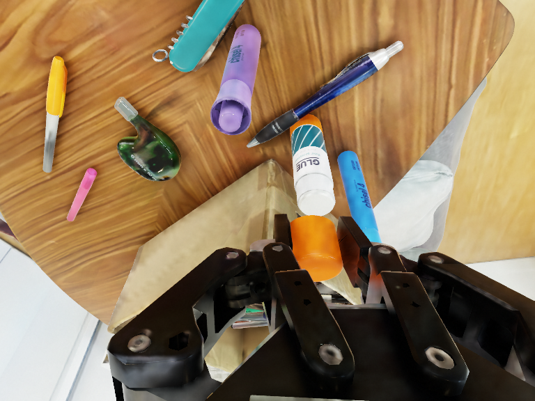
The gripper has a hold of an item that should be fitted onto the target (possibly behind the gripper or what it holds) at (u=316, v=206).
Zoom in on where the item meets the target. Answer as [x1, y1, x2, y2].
[250, 160, 390, 300]
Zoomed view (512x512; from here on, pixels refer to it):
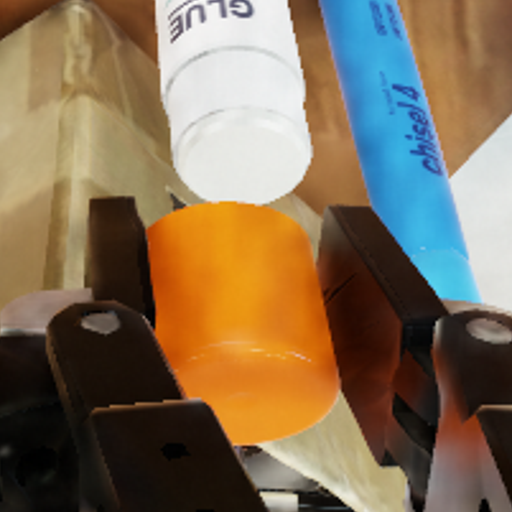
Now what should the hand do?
Swing the item's rear end 3.0° toward the viewer, pivoting on its leading end. Move the item 6 mm to the right and 10 mm away from the viewer. Then guide it straight on.
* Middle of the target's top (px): (244, 168)
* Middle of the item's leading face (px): (220, 256)
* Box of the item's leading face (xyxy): [131, 200, 311, 307]
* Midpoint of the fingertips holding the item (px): (220, 259)
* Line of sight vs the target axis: 45.6°
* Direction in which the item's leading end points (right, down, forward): [0.01, -0.73, 0.68]
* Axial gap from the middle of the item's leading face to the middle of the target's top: 29 mm
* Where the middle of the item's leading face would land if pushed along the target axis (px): (208, 129)
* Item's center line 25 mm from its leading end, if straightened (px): (234, 396)
